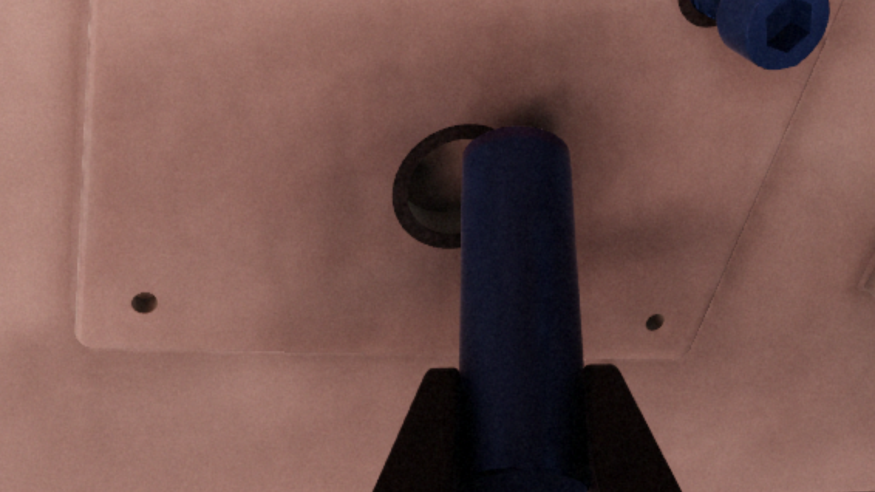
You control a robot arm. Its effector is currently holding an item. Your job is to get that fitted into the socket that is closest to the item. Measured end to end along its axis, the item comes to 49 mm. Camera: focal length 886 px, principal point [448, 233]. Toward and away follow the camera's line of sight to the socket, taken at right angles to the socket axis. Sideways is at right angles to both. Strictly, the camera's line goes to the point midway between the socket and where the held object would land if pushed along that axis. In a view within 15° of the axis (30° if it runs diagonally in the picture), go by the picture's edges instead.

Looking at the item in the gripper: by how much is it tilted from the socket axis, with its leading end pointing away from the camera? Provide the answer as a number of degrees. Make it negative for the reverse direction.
-17
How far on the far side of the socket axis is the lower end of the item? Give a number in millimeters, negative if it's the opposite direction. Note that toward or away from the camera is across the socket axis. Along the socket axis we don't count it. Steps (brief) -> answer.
Leading end at [516, 157], socket at [460, 188]
Gap along the axis ≈ 6.6 mm
Pushed straight in, it lands at [502, 138]
Its miss has a component of 18.5 px nearer to the camera
Scale that way ≈ 5.45 px/mm
Offset = 18.5 / 5.45 = 3.4 mm
=> -3.4
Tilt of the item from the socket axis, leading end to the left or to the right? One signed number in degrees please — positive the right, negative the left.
27
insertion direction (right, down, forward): [-0.27, -0.51, 0.82]
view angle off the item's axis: 54°
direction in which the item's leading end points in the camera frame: [0.02, -0.85, 0.52]
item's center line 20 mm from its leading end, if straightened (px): [566, 224]
